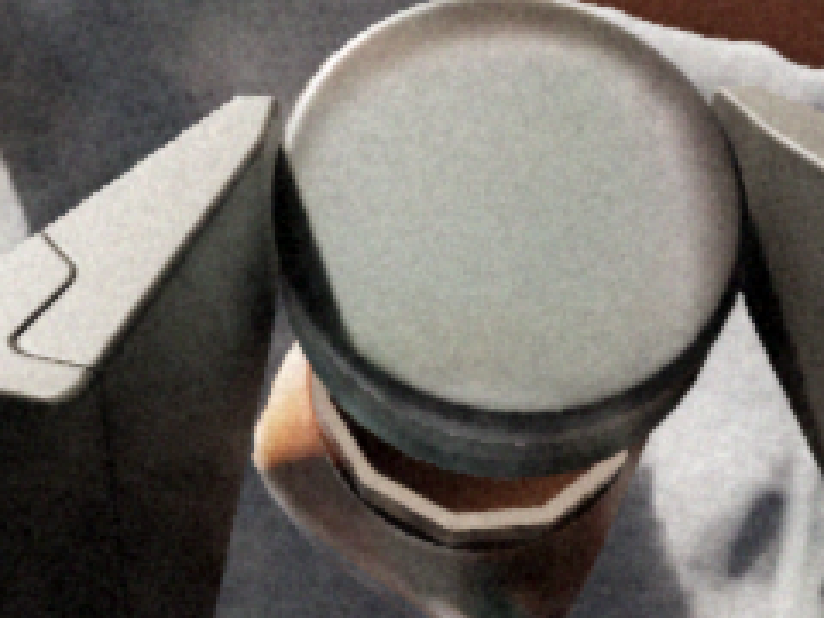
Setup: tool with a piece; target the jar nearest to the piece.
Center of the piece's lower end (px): [498, 243]
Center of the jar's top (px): [479, 338]
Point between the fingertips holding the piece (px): [474, 145]
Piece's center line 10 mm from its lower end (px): [506, 194]
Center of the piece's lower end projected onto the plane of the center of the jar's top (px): [487, 294]
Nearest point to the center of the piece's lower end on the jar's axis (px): [489, 290]
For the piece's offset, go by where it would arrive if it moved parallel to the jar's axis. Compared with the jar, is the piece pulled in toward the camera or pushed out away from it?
Pushed out
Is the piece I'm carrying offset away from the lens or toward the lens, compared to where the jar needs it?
It's offset away from the lens.
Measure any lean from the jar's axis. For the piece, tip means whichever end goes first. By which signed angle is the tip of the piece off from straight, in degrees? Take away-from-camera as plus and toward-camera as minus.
-4°
